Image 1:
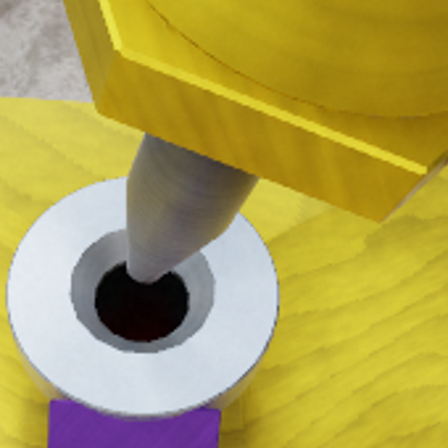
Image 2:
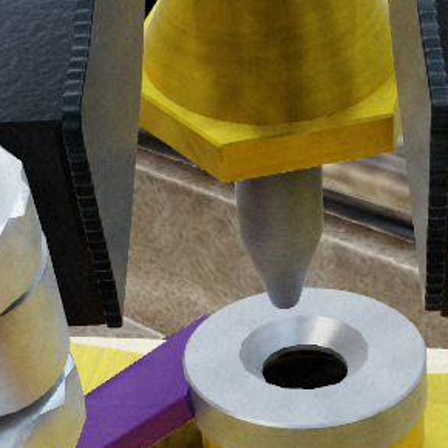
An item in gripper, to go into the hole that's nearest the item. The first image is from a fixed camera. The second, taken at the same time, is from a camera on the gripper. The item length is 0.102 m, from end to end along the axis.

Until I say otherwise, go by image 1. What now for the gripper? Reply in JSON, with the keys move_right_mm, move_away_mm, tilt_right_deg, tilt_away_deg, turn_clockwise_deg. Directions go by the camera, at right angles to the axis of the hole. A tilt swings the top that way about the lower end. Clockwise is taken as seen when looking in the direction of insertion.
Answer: {"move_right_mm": 0.0, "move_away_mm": 1.9, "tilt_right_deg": -14, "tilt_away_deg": -2, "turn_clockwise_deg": 0}
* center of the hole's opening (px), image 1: [142, 287]
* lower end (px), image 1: [143, 267]
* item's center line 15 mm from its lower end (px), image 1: [192, 174]
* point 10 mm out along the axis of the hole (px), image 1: [145, 237]
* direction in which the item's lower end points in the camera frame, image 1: [-0.23, 0.38, 0.89]
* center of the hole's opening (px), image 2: [303, 351]
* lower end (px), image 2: [284, 298]
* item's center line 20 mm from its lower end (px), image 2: [277, 173]
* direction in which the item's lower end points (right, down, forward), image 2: [0.08, 0.81, 0.57]
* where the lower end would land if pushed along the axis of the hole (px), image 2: [287, 350]
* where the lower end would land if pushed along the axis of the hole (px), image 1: [141, 303]
